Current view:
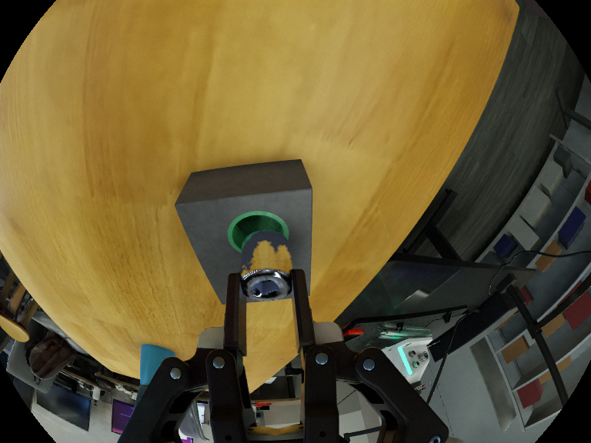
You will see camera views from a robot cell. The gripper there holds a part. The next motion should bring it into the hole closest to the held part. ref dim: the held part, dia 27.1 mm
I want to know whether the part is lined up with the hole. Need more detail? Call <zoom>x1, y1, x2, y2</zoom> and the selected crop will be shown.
<zoom>190, 170, 330, 310</zoom>
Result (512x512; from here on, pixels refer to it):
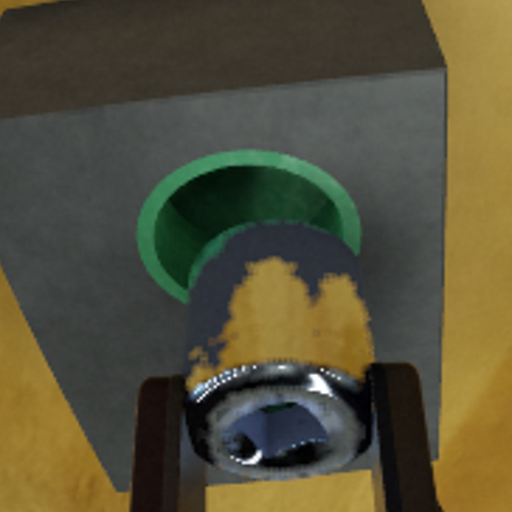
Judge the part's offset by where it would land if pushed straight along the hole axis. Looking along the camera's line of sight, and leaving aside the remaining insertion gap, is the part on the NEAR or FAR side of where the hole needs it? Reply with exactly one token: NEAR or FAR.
FAR
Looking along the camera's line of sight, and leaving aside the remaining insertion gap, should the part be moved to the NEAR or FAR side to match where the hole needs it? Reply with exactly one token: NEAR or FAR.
NEAR
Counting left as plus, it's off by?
-4 mm
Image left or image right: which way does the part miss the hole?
Image right
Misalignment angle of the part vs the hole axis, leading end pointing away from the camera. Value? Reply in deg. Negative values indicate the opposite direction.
0
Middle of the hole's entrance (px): (249, 241)
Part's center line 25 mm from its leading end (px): (280, 415)
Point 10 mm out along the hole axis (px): (249, 286)
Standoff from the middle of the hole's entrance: 8 mm
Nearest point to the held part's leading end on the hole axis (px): (249, 277)
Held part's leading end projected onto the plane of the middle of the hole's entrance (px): (274, 247)
